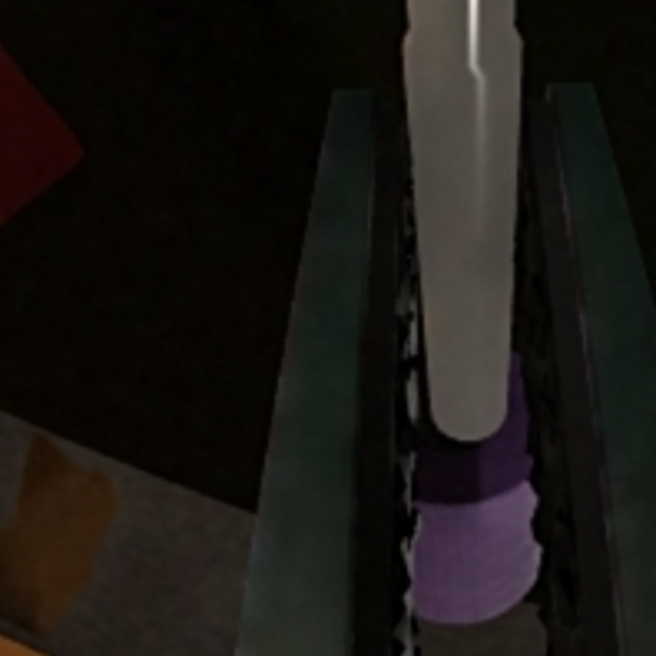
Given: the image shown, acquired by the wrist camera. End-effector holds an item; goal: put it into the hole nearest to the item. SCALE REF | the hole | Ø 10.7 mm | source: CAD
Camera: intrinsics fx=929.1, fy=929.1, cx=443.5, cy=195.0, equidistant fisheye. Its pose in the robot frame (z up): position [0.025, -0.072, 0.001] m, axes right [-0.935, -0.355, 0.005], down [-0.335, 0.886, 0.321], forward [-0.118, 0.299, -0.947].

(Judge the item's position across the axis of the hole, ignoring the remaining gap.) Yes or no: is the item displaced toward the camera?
Yes

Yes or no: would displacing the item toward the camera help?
No

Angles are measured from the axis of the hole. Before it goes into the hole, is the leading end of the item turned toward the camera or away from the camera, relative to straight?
away

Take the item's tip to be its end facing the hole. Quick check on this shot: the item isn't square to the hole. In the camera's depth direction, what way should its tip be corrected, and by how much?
Toward the camera, 6°

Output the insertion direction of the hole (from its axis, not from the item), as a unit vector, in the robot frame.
[-0.36, 0.85, -0.38]

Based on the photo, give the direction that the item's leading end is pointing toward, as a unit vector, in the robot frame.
[-0.34, 0.81, -0.47]

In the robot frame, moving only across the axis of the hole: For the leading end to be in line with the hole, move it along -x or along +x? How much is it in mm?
+x, 2.3 mm

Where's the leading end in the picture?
(468, 412)

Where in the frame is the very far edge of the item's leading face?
(467, 381)

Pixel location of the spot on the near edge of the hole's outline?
(452, 448)

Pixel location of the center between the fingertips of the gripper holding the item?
(464, 184)

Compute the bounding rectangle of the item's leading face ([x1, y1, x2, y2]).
[431, 381, 506, 445]

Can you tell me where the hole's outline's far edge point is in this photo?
(451, 383)

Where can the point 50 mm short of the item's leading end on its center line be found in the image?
(463, 124)

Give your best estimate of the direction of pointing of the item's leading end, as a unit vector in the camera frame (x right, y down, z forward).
[0.03, 0.68, 0.73]

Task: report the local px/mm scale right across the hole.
7.5

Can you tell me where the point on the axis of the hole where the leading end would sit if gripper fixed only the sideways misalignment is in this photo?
(451, 400)

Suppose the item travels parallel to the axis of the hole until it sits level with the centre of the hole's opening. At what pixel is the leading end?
(469, 427)
